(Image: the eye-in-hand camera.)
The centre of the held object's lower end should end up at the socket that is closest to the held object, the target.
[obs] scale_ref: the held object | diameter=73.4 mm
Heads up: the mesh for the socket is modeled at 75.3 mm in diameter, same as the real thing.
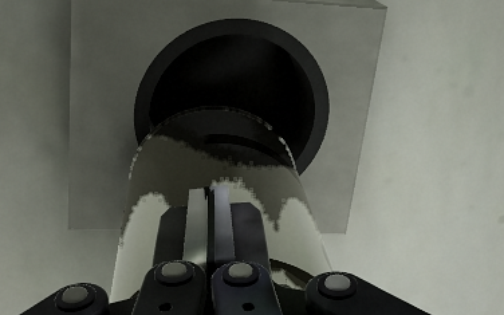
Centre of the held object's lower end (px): (213, 185)
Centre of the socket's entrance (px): (233, 117)
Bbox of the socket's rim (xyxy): [149, 34, 314, 192]
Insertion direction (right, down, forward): [-0.16, -0.40, 0.90]
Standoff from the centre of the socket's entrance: 19.1 mm
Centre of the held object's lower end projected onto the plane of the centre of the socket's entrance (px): (208, 168)
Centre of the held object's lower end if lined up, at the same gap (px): (240, 132)
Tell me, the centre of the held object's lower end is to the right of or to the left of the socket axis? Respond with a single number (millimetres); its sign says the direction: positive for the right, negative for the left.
-19.0
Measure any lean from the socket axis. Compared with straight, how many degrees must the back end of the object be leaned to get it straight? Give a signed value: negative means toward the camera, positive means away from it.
+2°
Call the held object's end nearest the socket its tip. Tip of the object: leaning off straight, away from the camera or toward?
Away
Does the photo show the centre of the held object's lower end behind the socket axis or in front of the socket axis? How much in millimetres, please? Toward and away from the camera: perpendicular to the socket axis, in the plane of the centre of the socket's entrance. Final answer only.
Behind, 19.3 mm
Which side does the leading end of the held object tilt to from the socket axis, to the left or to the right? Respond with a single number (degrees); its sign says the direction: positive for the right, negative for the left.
5
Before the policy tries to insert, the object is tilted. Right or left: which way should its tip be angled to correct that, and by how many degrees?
Left, 5 degrees
